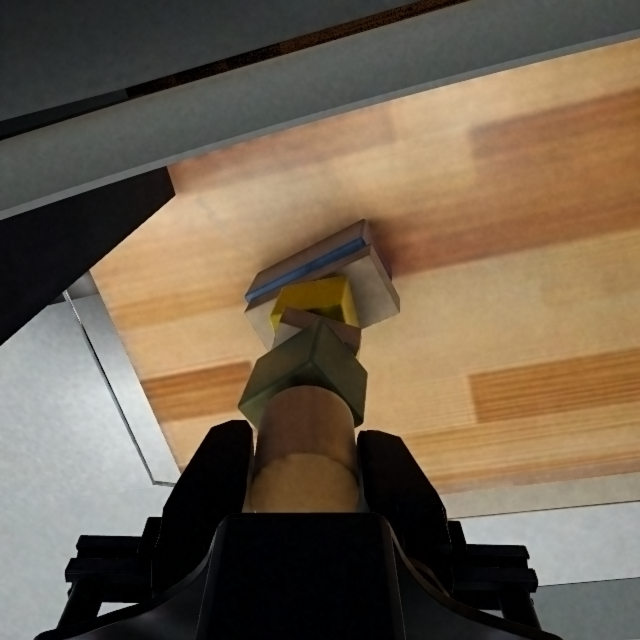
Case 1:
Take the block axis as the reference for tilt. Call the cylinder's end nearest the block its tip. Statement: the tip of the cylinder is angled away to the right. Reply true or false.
false

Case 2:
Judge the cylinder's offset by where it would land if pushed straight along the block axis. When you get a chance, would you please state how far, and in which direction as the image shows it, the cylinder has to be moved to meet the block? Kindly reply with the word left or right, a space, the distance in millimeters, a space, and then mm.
left 2.7 mm

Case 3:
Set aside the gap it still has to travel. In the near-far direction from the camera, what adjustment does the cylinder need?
Move it farther from the camera.

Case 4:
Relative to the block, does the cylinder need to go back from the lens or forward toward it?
Back from the lens, 2.7 mm.

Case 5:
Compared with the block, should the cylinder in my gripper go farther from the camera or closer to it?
It should go farther from the camera.
